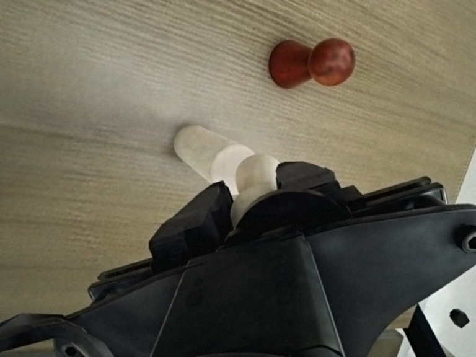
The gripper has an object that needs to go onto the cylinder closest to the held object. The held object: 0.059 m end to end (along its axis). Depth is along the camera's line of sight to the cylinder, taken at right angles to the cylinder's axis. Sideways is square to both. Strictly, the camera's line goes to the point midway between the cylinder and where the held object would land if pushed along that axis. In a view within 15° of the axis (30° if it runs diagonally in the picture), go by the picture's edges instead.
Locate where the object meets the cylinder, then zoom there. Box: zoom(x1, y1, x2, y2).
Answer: zoom(170, 100, 340, 270)
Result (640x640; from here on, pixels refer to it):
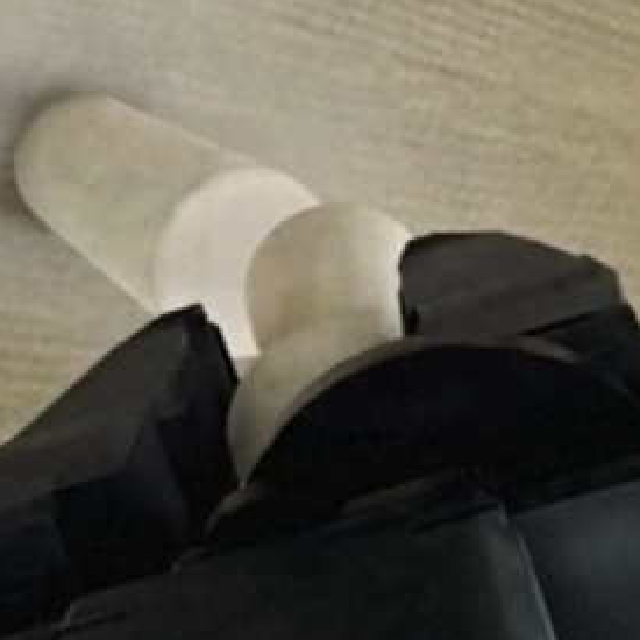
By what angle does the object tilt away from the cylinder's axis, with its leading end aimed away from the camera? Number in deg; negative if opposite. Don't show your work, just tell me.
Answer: 23
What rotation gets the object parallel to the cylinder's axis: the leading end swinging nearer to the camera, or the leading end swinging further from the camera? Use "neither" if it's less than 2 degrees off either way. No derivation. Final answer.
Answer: Nearer
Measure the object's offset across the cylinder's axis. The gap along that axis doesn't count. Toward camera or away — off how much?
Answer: 2 mm toward the camera.
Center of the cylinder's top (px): [249, 266]
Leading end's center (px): [338, 293]
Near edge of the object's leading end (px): [263, 237]
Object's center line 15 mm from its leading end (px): [338, 327]
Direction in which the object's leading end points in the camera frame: [0.06, -0.27, 0.96]
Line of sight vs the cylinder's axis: 27 degrees
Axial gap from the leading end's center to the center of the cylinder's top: 29 mm
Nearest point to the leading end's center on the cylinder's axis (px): [335, 319]
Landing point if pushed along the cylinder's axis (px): [251, 243]
